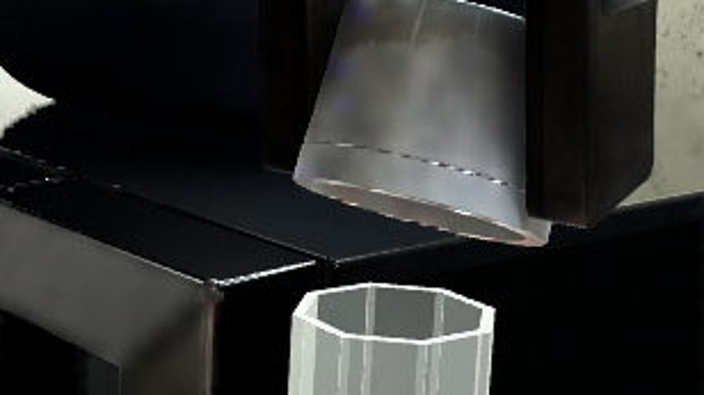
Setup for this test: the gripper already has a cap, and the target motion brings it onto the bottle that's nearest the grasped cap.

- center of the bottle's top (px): [396, 311]
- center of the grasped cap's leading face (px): [418, 213]
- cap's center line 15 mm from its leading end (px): [449, 92]
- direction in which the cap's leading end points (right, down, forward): [-0.24, 0.95, -0.19]
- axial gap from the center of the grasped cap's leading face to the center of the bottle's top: 13 mm
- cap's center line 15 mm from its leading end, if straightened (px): [426, 87]
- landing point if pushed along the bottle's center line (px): [412, 318]
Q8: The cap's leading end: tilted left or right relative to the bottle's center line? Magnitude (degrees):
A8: left, 11°
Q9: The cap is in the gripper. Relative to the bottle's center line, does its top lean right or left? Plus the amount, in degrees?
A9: right, 11°
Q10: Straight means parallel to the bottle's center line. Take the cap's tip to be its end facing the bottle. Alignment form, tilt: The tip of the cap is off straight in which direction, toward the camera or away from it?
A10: The tip is off straight by 18° toward the camera.
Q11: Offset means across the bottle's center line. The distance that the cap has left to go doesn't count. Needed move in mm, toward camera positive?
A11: -2 mm
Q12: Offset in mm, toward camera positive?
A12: 2 mm
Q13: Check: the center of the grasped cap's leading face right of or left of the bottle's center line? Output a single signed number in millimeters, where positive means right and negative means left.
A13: 2
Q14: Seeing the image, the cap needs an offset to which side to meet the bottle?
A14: The left
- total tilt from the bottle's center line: 21°
